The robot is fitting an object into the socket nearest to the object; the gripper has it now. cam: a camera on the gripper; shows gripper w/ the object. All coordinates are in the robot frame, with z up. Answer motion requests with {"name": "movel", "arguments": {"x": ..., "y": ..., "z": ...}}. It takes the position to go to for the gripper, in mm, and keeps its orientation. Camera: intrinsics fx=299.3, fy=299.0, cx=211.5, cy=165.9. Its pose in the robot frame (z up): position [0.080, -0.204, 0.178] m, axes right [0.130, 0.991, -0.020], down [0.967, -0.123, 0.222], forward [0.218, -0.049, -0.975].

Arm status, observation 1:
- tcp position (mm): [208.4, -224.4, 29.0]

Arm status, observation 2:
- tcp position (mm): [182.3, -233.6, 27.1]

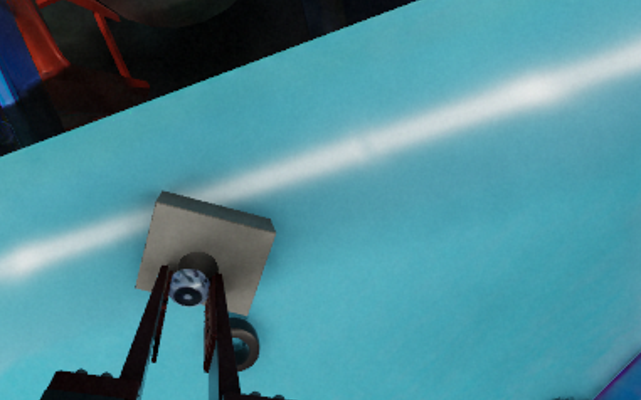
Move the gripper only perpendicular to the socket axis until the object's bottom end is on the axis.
{"name": "movel", "arguments": {"x": 179.6, "y": -228.9, "z": 27.1}}
